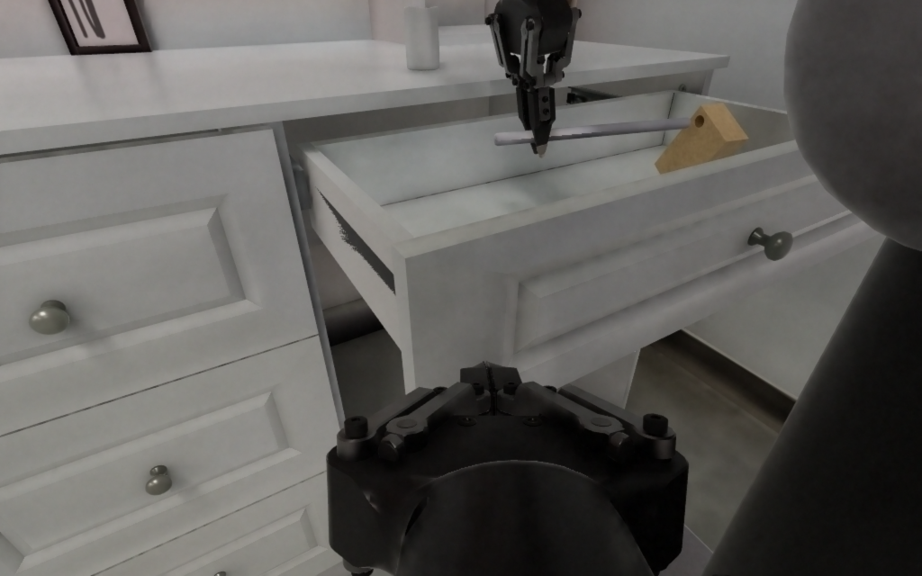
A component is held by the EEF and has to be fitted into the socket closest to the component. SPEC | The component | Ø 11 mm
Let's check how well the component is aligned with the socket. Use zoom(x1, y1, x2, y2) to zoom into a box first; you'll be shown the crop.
zoom(630, 80, 730, 180)
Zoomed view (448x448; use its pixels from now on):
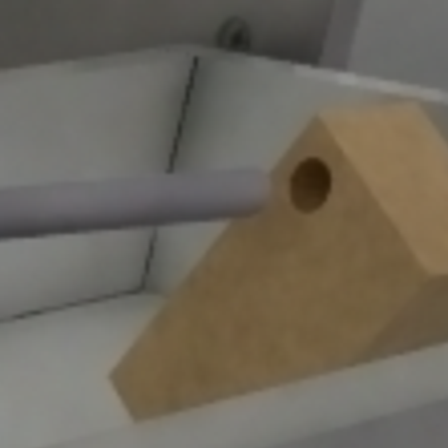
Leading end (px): (256, 191)
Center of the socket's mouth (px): (310, 185)
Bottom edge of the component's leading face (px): (255, 216)
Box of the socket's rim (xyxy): [288, 157, 331, 213]
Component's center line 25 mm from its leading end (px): (168, 199)
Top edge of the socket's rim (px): (311, 157)
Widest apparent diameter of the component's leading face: 51 px
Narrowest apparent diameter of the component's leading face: 36 px
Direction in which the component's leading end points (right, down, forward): [0.94, -0.18, 0.29]
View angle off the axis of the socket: 44.6°
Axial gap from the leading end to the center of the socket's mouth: 20.1 mm
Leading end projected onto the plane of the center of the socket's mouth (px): (325, 183)
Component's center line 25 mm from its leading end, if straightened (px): (168, 201)
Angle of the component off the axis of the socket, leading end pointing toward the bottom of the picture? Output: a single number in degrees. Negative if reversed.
1.0
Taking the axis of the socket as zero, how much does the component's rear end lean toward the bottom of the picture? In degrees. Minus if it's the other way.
-1.0
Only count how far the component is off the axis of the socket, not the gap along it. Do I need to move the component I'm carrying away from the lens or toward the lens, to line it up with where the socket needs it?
I need to move it away from the lens.
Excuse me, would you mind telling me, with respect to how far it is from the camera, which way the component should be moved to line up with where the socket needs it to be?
Farther from the camera
